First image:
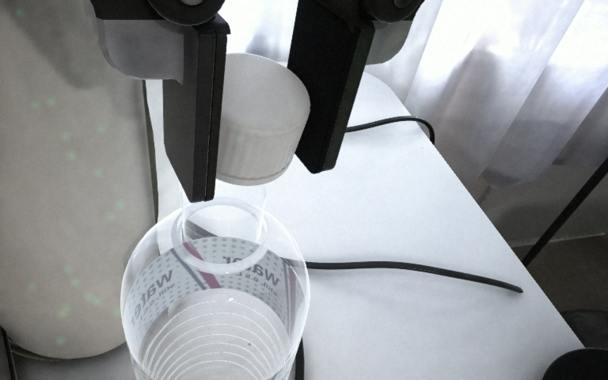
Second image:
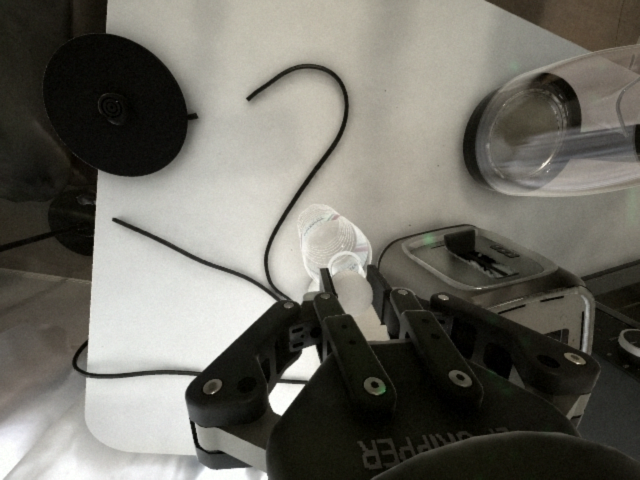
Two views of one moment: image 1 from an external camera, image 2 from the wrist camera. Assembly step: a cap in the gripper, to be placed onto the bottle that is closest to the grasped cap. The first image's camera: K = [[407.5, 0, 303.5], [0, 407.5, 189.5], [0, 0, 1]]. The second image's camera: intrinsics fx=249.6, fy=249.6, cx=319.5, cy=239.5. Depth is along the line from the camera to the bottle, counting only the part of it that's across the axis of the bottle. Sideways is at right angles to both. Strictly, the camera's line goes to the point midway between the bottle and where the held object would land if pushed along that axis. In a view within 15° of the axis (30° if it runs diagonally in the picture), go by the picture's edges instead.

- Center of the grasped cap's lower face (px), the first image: [241, 143]

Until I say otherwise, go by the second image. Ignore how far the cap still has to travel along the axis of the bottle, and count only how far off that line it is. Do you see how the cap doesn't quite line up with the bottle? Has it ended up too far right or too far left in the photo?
It's ended up too far left.
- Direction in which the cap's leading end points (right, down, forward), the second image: [-0.10, -0.07, 0.99]
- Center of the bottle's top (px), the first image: [224, 189]
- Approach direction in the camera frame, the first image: [-0.16, 0.72, 0.67]
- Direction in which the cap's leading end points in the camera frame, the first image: [-0.28, 0.59, 0.76]
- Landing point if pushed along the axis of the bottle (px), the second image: [342, 281]

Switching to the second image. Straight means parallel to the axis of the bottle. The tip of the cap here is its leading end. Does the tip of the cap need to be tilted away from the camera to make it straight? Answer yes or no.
no

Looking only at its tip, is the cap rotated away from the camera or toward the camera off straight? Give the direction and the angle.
Away from the camera, 11°
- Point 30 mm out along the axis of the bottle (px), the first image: [229, 89]
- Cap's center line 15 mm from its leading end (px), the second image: [351, 295]
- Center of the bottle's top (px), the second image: [350, 277]
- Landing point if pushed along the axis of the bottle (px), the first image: [238, 177]
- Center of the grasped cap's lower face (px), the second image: [346, 289]
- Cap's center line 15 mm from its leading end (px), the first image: [251, 98]
